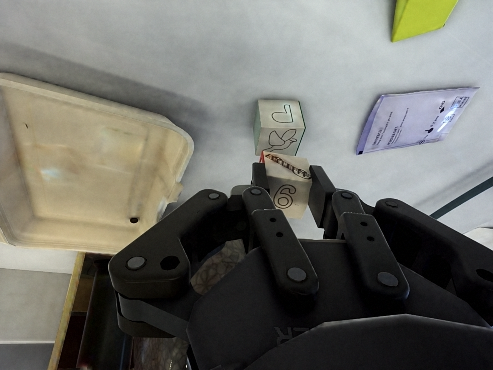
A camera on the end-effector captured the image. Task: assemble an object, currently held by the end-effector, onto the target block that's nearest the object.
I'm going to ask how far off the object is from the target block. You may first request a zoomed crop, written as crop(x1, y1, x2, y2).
crop(200, 100, 360, 260)
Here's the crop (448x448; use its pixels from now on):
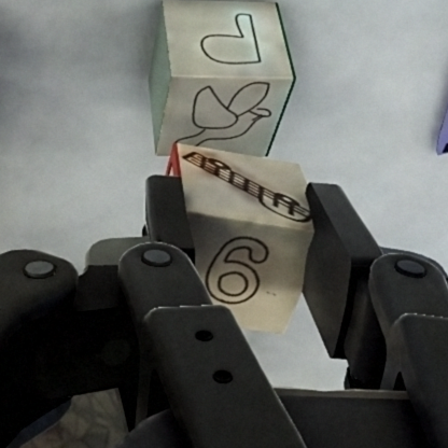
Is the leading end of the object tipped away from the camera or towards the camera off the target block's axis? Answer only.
Away
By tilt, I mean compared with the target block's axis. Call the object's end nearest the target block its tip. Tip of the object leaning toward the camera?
No
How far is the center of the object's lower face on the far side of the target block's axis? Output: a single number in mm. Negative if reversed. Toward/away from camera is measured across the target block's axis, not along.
2.3
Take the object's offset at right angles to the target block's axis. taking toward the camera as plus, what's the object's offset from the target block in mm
-2.3 mm
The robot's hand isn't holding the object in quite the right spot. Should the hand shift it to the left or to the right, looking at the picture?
It should shift it to the right.
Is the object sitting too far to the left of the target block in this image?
Yes
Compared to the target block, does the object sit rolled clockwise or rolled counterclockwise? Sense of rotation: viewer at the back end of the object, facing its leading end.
Clockwise
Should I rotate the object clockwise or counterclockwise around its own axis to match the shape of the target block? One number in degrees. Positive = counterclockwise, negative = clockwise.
6
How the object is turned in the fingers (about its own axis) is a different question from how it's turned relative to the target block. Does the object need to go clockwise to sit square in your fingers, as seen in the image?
No
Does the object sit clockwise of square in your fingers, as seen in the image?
Yes
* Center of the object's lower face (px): x=221, y=203
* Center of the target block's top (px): x=222, y=119
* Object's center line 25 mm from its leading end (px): x=232, y=266
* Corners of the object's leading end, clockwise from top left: x=172, y=141, x=300, y=163, x=265, y=259, x=147, y=240
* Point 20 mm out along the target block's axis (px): x=233, y=180
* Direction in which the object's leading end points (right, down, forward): [0.00, -0.58, 0.81]
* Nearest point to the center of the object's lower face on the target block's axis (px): x=236, y=194
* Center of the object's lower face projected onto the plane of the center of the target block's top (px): x=208, y=128
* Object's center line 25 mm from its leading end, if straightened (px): x=236, y=291
